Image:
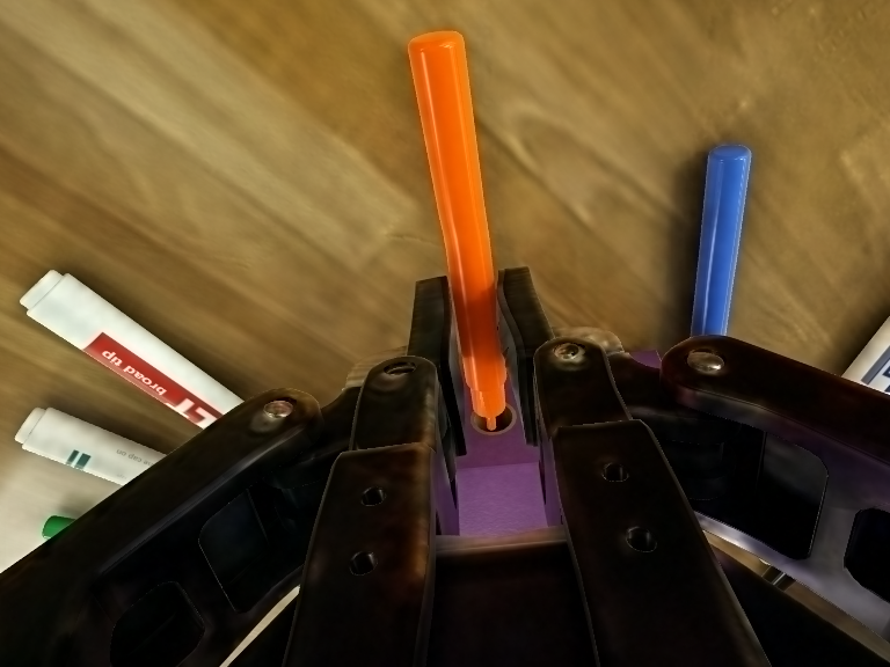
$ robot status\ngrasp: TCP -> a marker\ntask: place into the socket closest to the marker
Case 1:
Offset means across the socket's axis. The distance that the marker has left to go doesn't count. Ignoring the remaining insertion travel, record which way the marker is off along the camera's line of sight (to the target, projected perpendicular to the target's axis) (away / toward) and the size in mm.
Toward, 9 mm
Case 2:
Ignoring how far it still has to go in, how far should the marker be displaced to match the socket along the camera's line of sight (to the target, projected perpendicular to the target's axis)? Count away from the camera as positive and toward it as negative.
+9 mm
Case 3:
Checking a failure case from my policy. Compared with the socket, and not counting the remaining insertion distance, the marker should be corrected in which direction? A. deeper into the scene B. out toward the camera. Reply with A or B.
A
